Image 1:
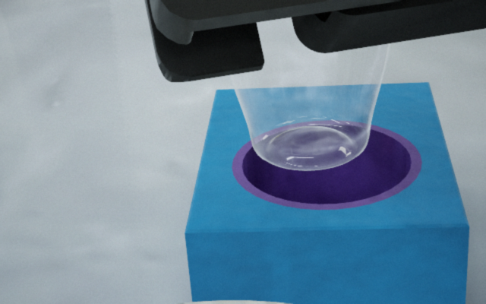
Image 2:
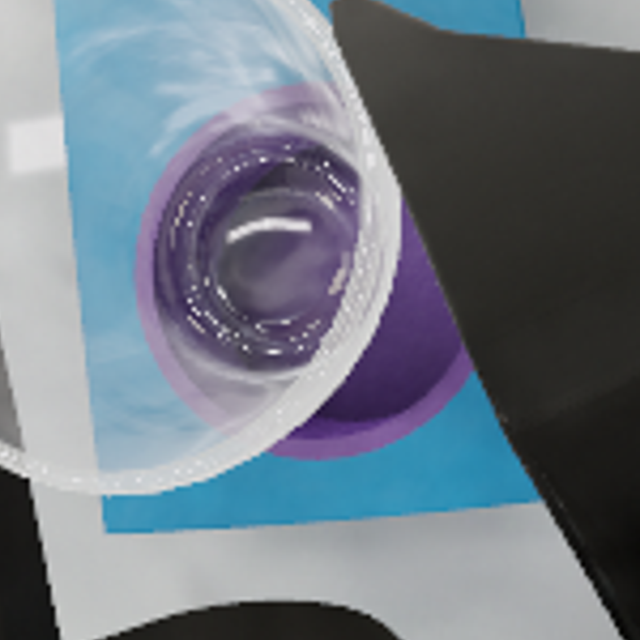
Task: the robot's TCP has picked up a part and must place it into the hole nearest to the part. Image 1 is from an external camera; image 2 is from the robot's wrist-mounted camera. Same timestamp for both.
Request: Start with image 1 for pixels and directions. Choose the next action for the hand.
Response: Move the part 4.5 mm right and 2.6 mm closer to the camera. Then guide it straight in.
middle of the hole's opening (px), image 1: [326, 161]
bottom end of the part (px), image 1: [310, 148]
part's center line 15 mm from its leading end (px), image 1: [308, 101]
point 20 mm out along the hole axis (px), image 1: [324, 98]
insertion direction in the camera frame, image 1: [0.07, 0.89, 0.46]
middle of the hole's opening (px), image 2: [310, 269]
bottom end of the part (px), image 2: [273, 254]
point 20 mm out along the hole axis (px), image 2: [273, 259]
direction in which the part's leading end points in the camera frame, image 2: [0.33, 0.08, 0.94]
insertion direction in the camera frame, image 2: [0.32, 0.07, 0.94]
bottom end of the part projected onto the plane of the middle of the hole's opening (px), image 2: [278, 256]
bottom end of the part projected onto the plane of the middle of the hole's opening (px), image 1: [310, 157]
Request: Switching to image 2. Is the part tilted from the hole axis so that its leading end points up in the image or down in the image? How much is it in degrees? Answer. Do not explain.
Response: 1 deg down
